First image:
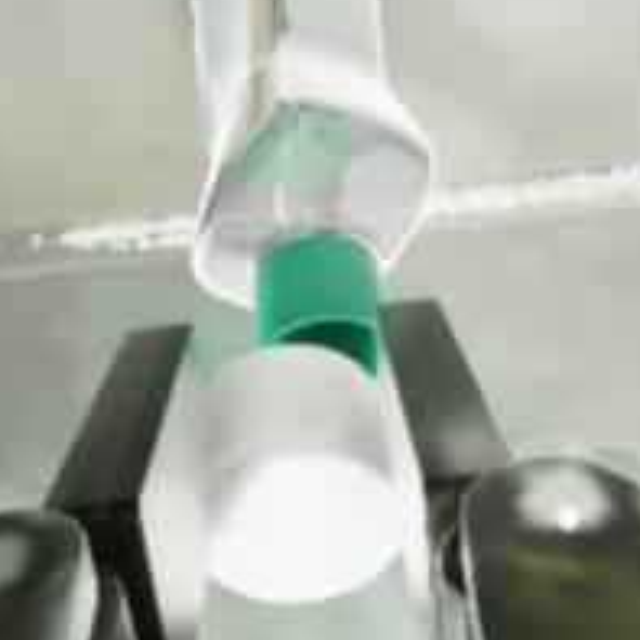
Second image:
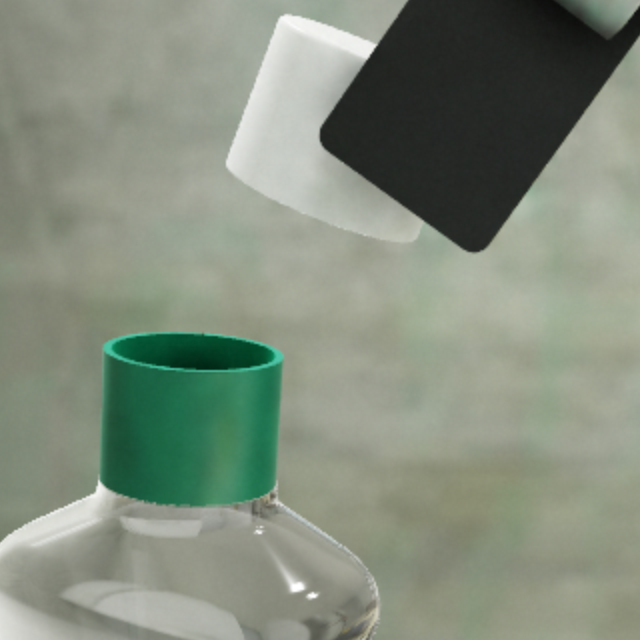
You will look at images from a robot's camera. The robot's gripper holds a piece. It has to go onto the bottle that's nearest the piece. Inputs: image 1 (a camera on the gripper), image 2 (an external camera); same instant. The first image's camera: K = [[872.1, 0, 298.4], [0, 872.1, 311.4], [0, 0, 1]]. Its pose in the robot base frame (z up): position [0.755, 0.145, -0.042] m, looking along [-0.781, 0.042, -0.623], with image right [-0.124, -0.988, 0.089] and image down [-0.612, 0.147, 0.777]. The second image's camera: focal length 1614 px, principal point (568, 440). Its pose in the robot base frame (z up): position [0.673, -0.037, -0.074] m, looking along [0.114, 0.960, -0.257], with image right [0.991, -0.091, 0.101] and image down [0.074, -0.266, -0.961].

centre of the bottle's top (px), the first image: (327, 358)
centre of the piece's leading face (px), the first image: (288, 420)
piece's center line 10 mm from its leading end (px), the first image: (295, 479)
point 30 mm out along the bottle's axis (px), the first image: (353, 553)
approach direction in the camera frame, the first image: [-0.09, -0.78, 0.62]
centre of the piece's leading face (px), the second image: (322, 201)
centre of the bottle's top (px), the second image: (194, 351)
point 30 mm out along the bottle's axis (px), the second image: (205, 84)
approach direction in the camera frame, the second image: [-0.10, 0.96, 0.26]
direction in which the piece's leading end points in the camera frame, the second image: [-0.39, 0.89, 0.25]
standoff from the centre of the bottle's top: 0.0177 m
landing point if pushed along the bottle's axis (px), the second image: (313, 350)
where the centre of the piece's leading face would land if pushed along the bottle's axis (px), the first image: (277, 308)
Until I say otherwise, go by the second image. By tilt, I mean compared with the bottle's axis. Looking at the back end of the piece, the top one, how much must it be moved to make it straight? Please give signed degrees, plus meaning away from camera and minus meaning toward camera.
+4°
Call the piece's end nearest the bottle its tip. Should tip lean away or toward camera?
toward
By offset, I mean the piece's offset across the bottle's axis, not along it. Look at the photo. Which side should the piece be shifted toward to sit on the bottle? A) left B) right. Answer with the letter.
A
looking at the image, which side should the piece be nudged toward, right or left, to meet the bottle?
left
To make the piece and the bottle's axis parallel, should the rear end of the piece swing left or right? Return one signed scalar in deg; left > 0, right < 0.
+17
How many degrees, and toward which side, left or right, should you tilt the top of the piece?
17 degrees, left
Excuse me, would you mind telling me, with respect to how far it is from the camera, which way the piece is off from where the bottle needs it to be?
Too far from the camera
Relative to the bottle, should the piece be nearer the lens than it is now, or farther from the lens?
Nearer
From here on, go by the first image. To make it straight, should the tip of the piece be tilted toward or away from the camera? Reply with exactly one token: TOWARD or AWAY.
TOWARD
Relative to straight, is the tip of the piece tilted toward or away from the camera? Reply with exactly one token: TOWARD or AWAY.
AWAY
